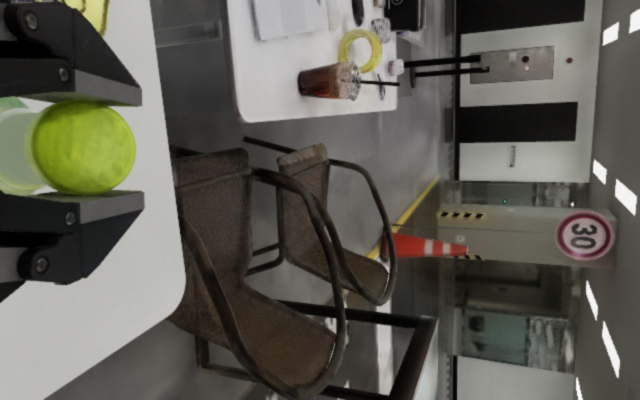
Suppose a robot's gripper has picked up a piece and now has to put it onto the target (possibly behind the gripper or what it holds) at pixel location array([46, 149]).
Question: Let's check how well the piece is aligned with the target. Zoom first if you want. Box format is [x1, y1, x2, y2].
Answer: [0, 60, 200, 260]
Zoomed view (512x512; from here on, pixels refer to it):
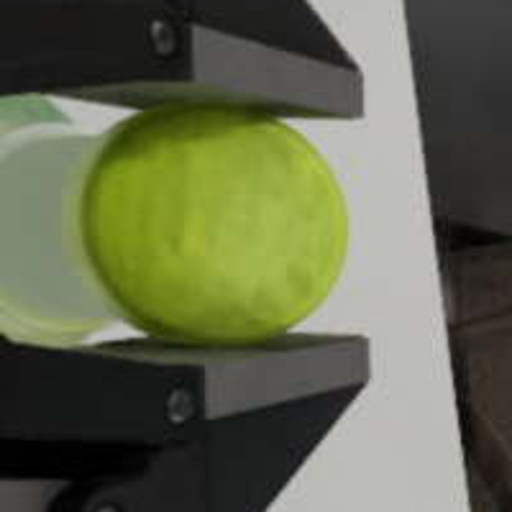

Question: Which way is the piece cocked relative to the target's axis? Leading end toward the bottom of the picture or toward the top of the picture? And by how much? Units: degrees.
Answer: down, 1°

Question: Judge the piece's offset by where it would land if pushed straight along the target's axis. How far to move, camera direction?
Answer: 5 mm away from the camera.

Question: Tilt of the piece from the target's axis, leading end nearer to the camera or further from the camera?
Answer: further

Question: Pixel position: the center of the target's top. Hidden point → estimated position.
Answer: x=119, y=228

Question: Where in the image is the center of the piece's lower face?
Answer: x=202, y=226

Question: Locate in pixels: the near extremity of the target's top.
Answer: x=24, y=229

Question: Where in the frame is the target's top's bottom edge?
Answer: x=128, y=320

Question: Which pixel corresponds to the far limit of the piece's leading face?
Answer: x=325, y=223

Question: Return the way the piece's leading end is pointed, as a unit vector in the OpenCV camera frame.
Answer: [-0.67, -0.07, 0.74]

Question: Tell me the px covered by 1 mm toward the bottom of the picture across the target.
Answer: 7.2

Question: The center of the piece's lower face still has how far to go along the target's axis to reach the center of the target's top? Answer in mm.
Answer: 22 mm

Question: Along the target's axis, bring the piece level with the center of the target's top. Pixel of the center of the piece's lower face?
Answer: x=87, y=228

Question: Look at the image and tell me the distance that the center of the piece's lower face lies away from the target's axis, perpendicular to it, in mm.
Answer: 5 mm
